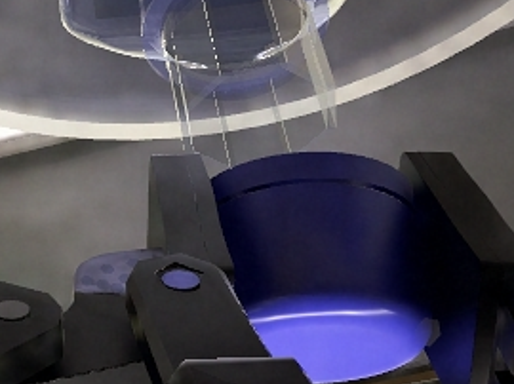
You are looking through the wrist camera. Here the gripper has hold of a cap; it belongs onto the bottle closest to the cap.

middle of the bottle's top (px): (258, 120)
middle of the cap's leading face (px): (300, 204)
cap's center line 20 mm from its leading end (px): (314, 336)
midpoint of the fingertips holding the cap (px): (292, 221)
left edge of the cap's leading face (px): (192, 216)
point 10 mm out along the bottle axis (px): (270, 168)
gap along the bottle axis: 19.0 mm
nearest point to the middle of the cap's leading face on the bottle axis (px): (282, 215)
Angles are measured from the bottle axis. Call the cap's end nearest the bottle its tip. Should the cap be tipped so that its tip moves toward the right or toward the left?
Its tip should move toward the left.
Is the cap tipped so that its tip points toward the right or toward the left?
Its tip points toward the right.
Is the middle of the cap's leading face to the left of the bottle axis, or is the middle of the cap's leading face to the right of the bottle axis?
right
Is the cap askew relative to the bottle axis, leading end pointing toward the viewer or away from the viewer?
toward
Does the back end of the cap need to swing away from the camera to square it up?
No
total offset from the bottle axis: 3.3 mm
